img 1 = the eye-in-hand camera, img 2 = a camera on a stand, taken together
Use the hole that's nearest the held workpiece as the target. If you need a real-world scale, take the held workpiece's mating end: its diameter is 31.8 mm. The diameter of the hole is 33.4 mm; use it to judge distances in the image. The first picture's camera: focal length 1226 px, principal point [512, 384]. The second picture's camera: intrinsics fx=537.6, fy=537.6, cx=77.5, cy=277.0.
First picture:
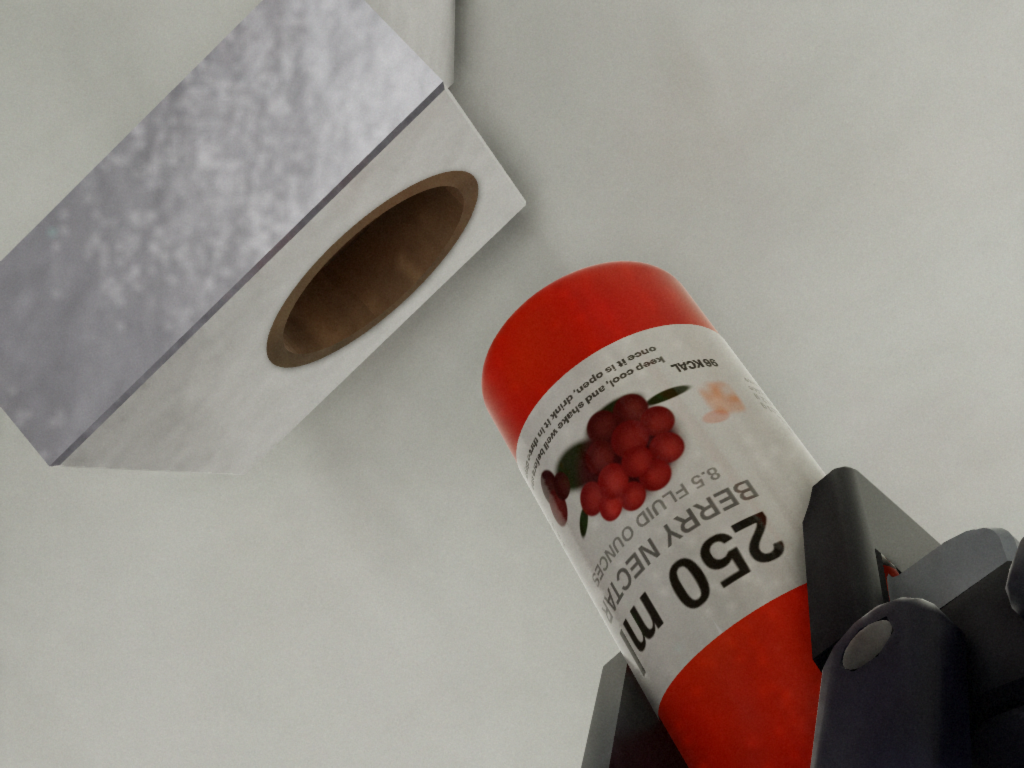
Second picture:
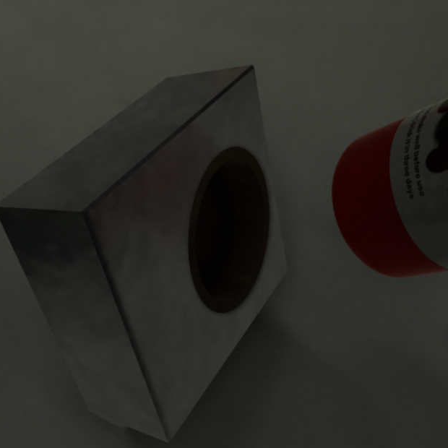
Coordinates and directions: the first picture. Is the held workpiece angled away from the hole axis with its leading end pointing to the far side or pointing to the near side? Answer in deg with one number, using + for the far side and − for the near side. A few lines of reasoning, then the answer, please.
If it were straight, the held workpiece would be seen about 80° from end-on
It's seen about 54° from end-on
Its tail end leans 80 - 54 = 26° to the near side, so its leading end points to the far side
Final answer: +26
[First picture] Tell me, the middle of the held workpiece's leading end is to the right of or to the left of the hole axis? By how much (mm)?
right, 14.5 mm
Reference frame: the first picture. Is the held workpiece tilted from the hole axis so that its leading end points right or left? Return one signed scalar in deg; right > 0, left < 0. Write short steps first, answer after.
Leading end at [576, 337]
50 mm back along its center line: [768, 631]
If it were straight, that would be at [834, 608]
The difference has a component of 66.7 px left
At about 8.1 px/mm, that's 66.7 / 8.1 = 8.2 mm
Its tail end leans asin(8.2 / 50) = 9° that way, so its leading end points right
Final answer: +9
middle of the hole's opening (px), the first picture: [375, 272]
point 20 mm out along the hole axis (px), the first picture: [468, 373]
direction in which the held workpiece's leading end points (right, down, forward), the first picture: [-0.41, -0.70, 0.58]
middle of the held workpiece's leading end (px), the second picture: [375, 209]
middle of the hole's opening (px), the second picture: [233, 231]
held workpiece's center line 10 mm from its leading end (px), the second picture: [420, 195]
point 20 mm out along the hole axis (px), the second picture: [319, 237]
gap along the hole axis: 26.7 mm
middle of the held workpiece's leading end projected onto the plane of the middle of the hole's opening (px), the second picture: [259, 204]
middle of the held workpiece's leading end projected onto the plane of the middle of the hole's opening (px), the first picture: [450, 204]
